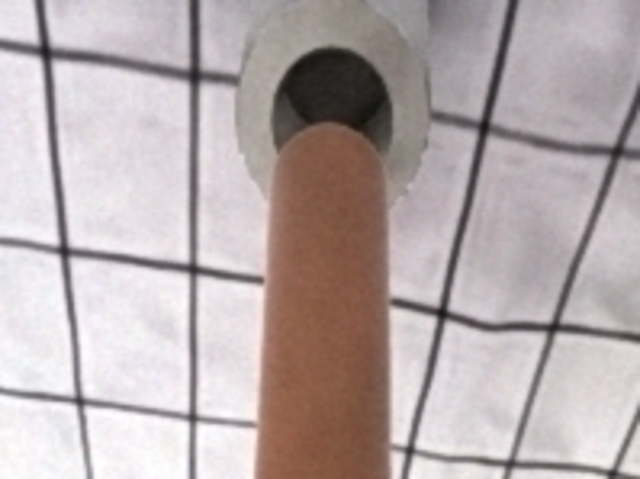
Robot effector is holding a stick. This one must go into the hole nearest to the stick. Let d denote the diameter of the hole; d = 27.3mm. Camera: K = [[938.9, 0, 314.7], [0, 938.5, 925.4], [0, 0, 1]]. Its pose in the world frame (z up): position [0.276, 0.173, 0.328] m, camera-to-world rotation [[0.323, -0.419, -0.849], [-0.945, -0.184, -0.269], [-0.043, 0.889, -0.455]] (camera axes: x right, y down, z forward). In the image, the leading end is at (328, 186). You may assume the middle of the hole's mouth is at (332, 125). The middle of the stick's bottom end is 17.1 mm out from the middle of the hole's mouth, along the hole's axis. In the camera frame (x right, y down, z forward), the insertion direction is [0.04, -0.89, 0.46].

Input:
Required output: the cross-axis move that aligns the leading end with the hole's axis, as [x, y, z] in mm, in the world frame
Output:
[3.7, 1.2, 0.0]
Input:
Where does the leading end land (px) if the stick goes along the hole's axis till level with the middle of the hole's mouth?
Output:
(331, 146)
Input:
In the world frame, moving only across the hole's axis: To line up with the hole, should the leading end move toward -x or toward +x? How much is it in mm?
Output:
+x, 4 mm
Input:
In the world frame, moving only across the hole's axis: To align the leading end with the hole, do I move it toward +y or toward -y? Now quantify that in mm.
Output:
+y, 1 mm
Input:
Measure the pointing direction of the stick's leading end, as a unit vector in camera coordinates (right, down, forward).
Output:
[0.03, -0.94, 0.33]
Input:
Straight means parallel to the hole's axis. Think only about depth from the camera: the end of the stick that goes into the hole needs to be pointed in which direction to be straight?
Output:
Away from the camera
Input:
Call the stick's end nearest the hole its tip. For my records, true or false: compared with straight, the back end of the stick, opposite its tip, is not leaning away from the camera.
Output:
False
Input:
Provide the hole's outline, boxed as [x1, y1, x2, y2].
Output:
[271, 46, 393, 195]
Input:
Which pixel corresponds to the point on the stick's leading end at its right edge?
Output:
(387, 191)
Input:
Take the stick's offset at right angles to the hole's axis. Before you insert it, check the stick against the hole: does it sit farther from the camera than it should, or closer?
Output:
Farther
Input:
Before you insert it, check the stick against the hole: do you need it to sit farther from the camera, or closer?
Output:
Closer
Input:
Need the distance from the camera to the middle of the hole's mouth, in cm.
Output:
27.4 cm
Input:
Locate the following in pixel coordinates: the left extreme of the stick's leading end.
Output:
(269, 181)
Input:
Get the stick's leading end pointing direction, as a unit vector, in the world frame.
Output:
[0.12, 0.06, -0.99]
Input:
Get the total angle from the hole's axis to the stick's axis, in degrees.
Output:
7.7°
